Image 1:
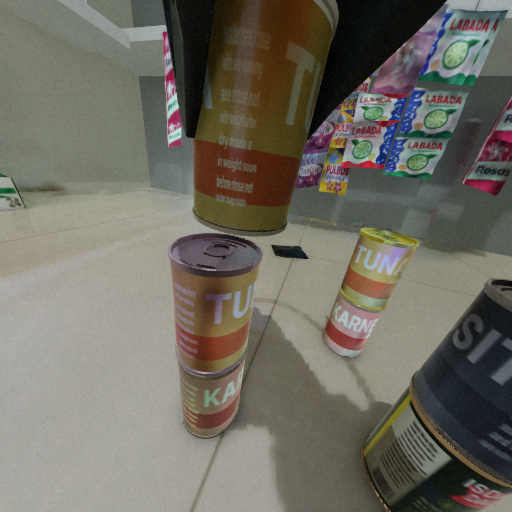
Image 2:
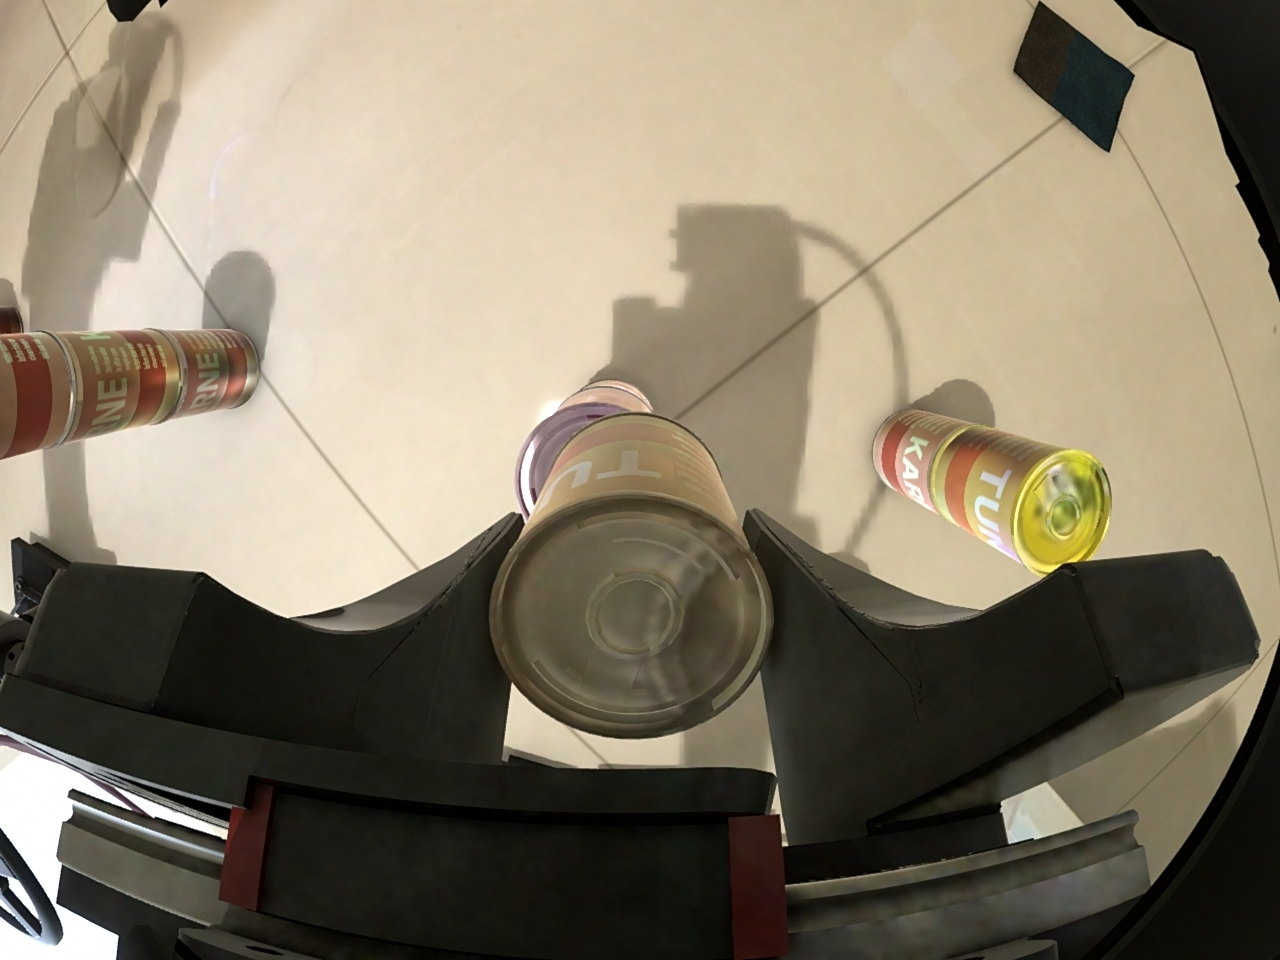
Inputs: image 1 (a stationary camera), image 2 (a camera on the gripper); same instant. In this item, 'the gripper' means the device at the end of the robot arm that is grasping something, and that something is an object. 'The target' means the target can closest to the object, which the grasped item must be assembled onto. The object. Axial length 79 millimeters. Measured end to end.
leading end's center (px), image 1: (241, 217)
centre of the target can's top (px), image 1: (217, 247)
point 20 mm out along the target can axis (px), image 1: (219, 213)
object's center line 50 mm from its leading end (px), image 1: (254, 110)
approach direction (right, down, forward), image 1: [-0.13, 0.90, 0.41]
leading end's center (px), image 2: (634, 498)
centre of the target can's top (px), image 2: (594, 483)
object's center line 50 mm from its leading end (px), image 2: (633, 569)
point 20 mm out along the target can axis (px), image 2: (590, 498)
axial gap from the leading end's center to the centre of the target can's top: 17.9 mm
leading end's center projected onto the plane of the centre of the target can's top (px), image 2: (634, 485)
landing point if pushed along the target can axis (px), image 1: (238, 245)
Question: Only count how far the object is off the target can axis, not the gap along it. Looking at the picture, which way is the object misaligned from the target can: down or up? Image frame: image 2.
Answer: Down
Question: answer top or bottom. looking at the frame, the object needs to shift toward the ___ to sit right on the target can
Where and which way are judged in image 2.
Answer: top
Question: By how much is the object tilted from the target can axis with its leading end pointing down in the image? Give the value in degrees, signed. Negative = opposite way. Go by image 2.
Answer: -5
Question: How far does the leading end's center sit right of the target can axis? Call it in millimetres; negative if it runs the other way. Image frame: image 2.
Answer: 13.2
